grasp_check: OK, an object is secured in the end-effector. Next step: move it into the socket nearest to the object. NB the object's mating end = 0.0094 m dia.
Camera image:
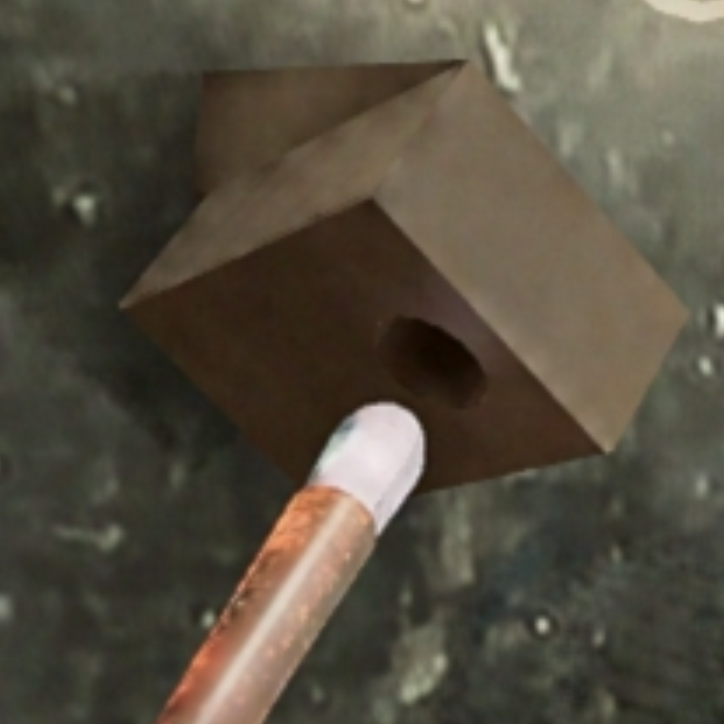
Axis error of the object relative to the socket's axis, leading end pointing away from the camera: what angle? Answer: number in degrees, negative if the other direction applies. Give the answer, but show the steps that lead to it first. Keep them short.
Leading end at [400, 417]
30 mm back along its center line: [271, 622]
If it were straight, that would be at [251, 644]
The difference has a component of 23.7 px towards the camera
At about 4.26 px/mm, that's 23.7 / 4.26 = 5.6 mm
Its back end leans asin(5.6 / 30) = 11° that way, so its leading end points away from the camera
Answer: 11

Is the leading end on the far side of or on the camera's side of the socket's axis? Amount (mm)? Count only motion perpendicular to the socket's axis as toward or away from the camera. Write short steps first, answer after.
Leading end at [400, 417], socket at [429, 363]
Gap along the axis ≈ 4.8 mm
Pushed straight in, it lands at [421, 384]
Its miss has a component of 21.8 px away from the camera
Scale that way ≈ 5.15 px/mm
Offset = 21.8 / 5.15 = 4.2 mm
Answer: 4.2 mm to the far side
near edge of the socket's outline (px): [449, 332]
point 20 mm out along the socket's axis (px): [335, 507]
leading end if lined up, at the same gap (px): [408, 396]
